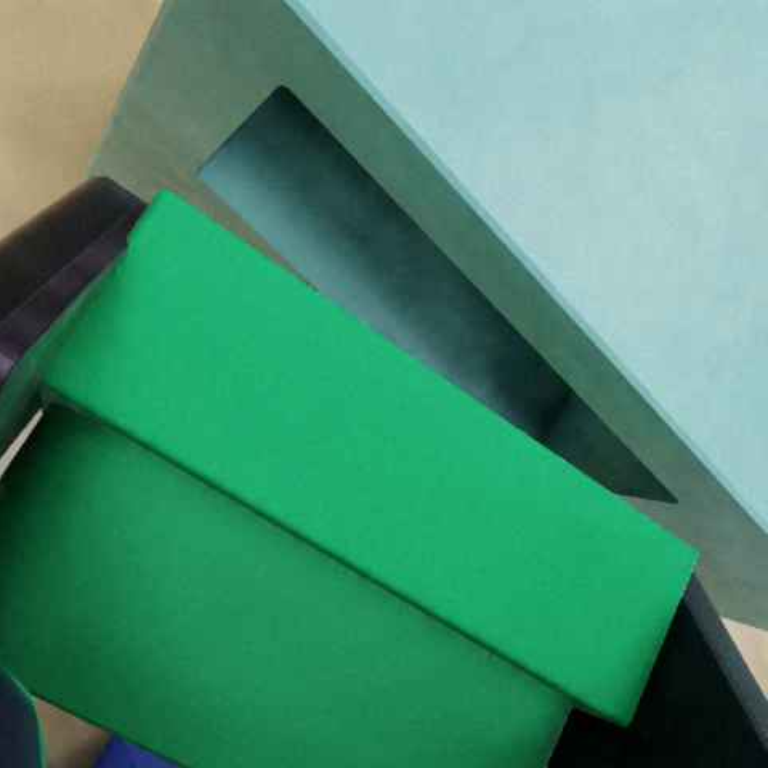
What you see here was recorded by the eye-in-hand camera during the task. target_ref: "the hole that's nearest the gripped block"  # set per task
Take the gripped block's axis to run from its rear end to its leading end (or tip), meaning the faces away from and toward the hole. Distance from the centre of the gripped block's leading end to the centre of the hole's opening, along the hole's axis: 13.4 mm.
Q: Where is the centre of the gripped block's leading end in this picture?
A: [395, 405]
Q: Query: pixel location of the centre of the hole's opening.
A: [427, 331]
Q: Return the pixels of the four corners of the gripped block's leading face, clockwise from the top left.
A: [161, 183], [704, 554], [535, 539], [130, 278]
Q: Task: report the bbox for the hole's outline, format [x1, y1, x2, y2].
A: [194, 81, 682, 505]
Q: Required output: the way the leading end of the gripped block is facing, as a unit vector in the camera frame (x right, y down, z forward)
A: [0.47, -0.84, 0.26]
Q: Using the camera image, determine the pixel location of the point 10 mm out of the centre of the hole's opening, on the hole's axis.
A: [382, 392]
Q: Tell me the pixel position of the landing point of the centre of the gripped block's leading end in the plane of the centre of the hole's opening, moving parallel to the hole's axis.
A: [462, 314]
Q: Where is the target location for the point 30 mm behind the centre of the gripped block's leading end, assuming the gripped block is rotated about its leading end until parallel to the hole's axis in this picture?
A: [225, 635]
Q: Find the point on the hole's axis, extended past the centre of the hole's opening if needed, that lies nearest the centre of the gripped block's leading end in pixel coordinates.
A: [366, 413]
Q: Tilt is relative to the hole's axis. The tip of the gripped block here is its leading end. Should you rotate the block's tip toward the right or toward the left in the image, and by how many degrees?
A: Toward the right, 8°
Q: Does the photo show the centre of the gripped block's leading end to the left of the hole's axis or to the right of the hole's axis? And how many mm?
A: right, 2.1 mm
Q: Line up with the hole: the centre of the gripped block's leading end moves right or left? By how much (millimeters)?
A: left, 2.1 mm
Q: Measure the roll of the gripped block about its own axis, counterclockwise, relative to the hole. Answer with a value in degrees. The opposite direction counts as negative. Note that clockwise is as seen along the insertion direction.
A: 8
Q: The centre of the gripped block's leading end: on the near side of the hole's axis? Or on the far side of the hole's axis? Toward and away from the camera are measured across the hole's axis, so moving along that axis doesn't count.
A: near side
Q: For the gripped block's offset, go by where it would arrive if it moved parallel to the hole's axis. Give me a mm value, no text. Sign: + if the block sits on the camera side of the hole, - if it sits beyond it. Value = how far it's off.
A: 10.2
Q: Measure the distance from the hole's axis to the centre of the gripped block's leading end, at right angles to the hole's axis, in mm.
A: 10.5 mm
